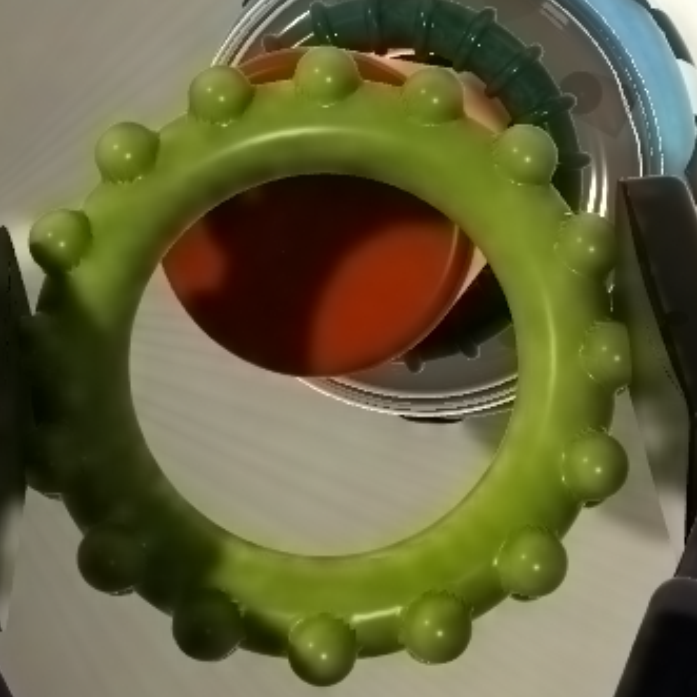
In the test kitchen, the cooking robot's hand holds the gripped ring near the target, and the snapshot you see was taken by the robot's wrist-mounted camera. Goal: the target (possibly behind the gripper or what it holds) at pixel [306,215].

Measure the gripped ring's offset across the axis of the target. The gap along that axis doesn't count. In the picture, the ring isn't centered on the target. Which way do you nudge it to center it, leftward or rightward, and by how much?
Leftward, 5.0 mm
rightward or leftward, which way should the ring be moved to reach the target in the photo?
leftward
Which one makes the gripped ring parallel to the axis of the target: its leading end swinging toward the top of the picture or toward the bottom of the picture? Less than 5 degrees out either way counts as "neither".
up
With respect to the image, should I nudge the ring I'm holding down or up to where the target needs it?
up
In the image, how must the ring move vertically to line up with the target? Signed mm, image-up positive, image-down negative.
+16.1 mm
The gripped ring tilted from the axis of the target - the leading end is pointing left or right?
left
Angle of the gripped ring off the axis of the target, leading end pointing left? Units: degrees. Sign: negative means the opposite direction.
10
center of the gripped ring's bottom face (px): [325, 369]
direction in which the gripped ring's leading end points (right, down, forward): [0.01, 0.24, 0.97]
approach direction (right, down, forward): [0.18, -0.07, 0.98]
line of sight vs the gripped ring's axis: 8 degrees
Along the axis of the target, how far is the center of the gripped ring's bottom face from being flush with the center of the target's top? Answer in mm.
Unclear from nearly end-on: roughly 7 to 27 mm. A look from the side would settle it.
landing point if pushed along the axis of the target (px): [347, 350]
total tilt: 21 degrees
